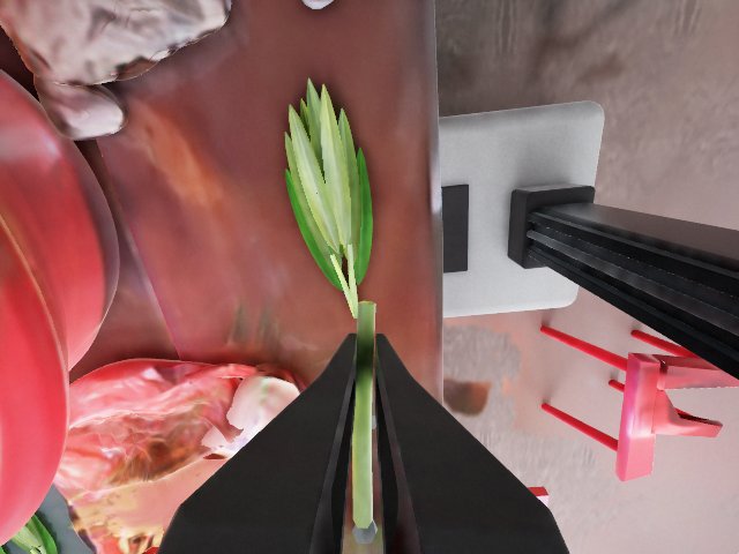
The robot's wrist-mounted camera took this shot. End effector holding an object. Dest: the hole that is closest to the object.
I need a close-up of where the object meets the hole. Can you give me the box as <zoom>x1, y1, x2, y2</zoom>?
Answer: <zoom>320, 434, 440, 554</zoom>
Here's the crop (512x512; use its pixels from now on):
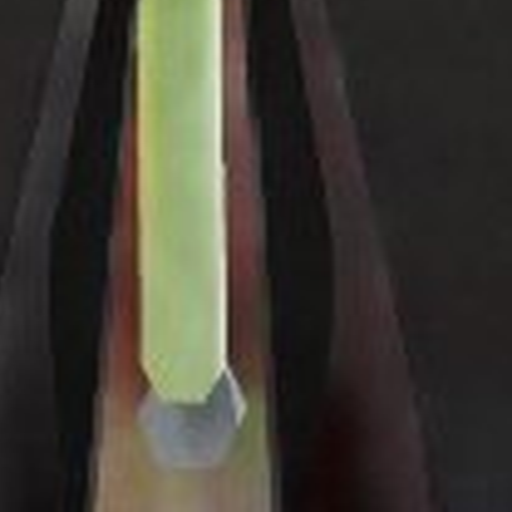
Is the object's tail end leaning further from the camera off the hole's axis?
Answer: yes
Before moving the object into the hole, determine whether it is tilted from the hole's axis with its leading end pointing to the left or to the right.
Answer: left
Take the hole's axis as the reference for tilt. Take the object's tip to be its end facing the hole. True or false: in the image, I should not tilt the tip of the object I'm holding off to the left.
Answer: True
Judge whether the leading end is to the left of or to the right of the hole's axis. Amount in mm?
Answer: 0.2 mm right
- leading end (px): (183, 366)
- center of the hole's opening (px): (191, 410)
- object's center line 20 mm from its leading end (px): (186, 180)
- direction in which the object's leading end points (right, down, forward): [-0.02, 0.99, 0.16]
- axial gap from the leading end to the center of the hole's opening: 6.1 mm
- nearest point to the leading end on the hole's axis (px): (181, 369)
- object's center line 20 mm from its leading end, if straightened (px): (147, 223)
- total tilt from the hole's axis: 15°
